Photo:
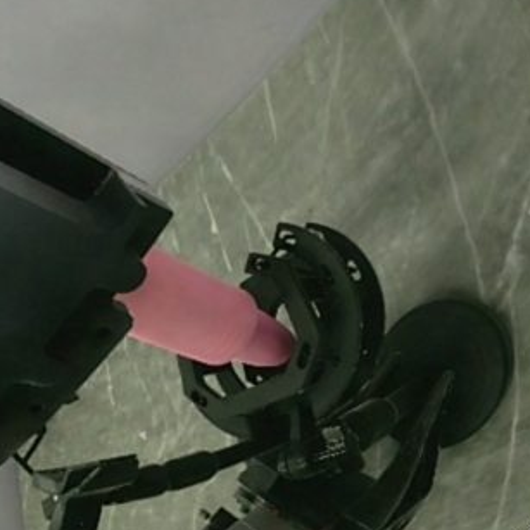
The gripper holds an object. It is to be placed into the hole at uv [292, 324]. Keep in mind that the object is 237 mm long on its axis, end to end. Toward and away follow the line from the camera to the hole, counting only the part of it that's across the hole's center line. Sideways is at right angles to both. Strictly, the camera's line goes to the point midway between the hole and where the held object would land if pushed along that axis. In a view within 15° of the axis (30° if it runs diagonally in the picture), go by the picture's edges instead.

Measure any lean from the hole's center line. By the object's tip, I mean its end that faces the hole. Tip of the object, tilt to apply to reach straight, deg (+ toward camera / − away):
-2°
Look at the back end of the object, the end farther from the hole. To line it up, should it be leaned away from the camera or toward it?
Toward it
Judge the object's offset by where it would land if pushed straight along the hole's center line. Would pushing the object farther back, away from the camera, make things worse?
No
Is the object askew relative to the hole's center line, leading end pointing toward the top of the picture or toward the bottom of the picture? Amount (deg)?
22 degrees down
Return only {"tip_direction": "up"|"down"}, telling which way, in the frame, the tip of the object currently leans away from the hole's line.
{"tip_direction": "down"}
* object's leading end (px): (281,348)
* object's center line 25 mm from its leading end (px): (244,334)
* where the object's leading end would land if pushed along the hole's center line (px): (314,339)
